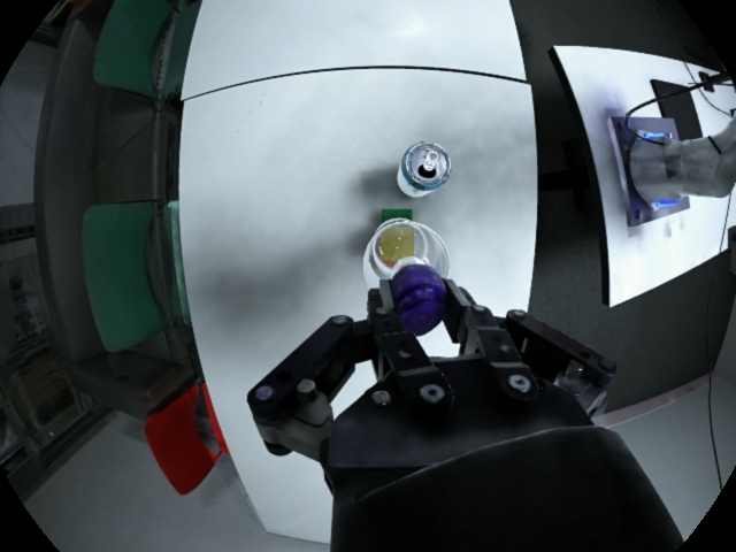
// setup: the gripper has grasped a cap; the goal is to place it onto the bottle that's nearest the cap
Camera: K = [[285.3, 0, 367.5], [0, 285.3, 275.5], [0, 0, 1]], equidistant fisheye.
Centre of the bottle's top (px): (412, 281)
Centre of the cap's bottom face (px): (415, 287)
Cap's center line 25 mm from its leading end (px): (422, 315)
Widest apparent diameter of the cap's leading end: 54 px
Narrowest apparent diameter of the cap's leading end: 44 px
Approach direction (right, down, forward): [0.07, -0.22, 0.97]
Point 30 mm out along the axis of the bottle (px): (416, 294)
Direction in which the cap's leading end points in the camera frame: [-0.01, -0.55, 0.84]
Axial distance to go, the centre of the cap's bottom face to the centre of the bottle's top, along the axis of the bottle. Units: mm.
Unclear from nearly end-on: roughly 8 to 27 mm. A side view would settle it.
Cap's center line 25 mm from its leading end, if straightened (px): (420, 300)
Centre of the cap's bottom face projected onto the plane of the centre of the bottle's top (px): (413, 281)
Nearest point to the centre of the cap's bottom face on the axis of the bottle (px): (414, 287)
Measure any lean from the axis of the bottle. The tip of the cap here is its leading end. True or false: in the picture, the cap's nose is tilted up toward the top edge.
True
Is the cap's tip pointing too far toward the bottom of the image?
No
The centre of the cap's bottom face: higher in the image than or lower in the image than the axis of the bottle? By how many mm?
Higher, 0.1 mm
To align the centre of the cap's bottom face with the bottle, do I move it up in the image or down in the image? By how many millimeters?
Down, 0.1 mm
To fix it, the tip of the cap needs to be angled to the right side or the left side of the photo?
It needs to be angled to the right side.
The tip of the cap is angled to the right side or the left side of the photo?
It is angled to the left side.
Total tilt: 21°
